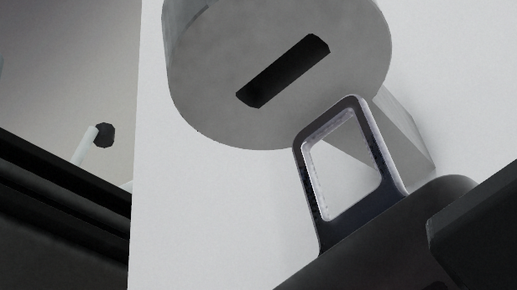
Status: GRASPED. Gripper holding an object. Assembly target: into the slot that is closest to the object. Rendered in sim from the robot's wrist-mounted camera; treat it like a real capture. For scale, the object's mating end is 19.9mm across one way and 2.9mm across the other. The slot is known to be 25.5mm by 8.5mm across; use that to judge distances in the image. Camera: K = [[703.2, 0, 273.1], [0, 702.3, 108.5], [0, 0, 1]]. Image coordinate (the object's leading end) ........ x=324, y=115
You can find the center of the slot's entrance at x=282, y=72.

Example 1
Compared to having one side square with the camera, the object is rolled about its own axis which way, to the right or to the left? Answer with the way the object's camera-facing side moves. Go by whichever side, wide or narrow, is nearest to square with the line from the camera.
left

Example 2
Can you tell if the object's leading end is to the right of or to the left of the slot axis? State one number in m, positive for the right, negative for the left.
0.0062

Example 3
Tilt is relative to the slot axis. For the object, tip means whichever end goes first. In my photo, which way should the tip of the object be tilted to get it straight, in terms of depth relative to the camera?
Toward the camera

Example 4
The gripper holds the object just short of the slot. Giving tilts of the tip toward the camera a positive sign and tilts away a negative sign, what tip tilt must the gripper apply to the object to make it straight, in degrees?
+5°
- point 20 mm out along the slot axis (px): x=299, y=130
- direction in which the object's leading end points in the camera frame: [-0.17, -0.61, 0.78]
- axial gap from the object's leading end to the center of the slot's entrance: 0.0177 m
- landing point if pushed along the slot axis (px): x=307, y=65
